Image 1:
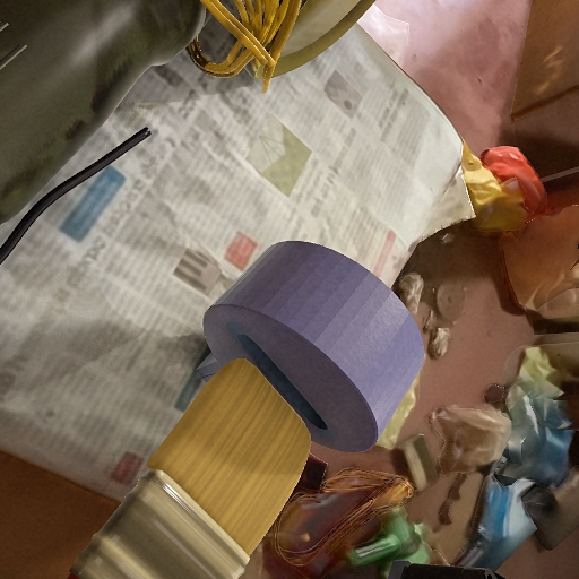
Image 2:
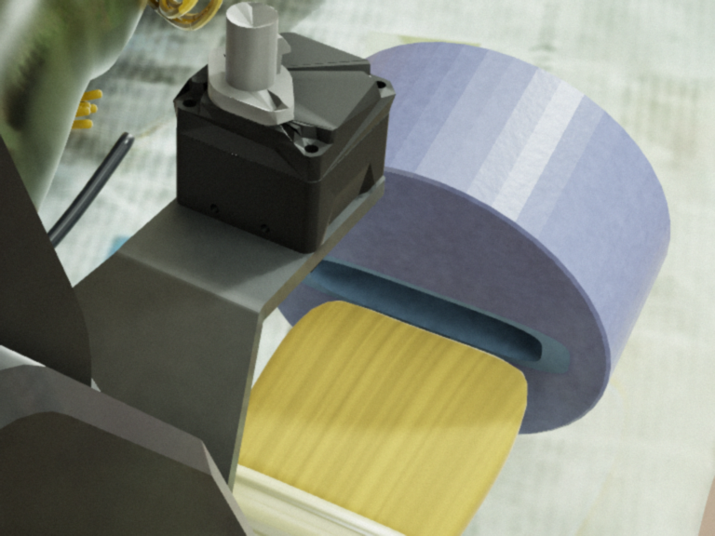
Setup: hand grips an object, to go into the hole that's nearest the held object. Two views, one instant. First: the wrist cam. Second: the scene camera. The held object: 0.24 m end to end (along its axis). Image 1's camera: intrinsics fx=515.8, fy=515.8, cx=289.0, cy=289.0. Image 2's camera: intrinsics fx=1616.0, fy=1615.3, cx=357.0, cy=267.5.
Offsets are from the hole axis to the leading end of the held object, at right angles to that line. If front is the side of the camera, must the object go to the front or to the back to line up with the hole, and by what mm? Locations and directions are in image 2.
To the front, 3 mm.

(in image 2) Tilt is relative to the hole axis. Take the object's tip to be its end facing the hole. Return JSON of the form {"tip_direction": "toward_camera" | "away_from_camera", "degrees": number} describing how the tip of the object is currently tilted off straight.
{"tip_direction": "away_from_camera", "degrees": 7}

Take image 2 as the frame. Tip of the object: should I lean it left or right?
Left.

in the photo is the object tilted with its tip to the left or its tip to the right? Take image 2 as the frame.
right

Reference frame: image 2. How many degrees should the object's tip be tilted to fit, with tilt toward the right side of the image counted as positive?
-3°

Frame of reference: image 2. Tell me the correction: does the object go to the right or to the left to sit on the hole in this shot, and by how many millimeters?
To the left, 5 millimeters

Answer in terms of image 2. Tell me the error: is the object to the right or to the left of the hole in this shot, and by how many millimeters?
To the right, 5 millimeters

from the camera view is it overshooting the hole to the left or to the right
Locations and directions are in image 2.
to the right
